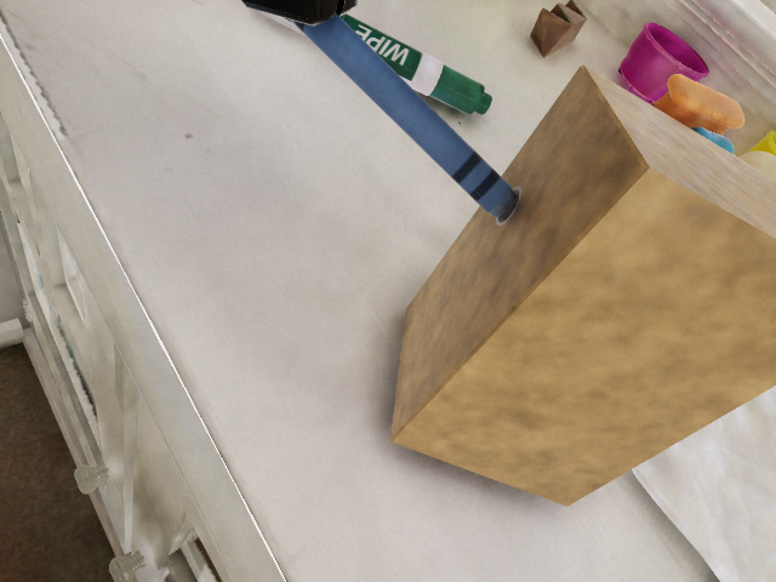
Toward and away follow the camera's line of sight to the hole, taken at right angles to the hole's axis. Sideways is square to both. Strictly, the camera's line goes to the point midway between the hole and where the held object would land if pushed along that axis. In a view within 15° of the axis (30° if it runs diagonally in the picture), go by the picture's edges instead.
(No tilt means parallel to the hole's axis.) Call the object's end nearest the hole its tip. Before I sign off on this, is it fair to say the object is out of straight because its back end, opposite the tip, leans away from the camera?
Yes

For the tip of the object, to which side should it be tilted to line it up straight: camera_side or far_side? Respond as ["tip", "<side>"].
["tip", "far_side"]

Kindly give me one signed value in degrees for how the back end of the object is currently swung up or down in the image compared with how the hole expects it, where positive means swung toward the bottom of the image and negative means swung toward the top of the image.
-16.8°

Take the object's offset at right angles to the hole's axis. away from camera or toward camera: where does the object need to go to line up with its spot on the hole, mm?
away from camera, 4.2 mm

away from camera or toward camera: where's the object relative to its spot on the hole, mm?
toward camera, 4.2 mm

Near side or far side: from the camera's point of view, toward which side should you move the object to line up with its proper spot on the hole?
Far side
